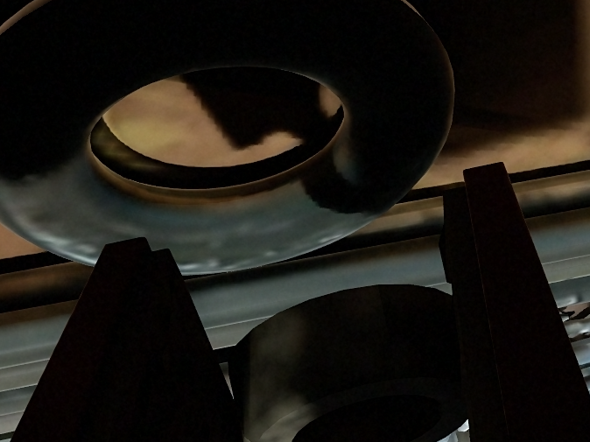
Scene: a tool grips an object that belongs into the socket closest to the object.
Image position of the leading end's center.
(350, 347)
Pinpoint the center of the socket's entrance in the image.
(227, 170)
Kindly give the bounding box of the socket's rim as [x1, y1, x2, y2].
[57, 68, 380, 252]
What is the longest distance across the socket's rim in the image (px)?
325
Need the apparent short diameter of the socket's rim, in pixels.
179
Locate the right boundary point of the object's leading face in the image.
(467, 321)
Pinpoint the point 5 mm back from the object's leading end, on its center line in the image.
(361, 395)
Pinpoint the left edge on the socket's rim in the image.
(62, 199)
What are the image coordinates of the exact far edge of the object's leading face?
(355, 394)
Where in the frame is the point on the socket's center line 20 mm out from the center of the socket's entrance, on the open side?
(253, 342)
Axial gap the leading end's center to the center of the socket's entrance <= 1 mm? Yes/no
No
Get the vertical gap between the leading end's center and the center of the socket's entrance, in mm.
23
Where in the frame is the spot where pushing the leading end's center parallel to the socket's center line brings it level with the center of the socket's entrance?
(310, 154)
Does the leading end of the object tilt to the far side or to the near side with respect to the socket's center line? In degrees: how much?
2° to the far side
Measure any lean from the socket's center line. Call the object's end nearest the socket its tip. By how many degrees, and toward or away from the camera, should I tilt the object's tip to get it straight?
2 degrees, toward the camera.
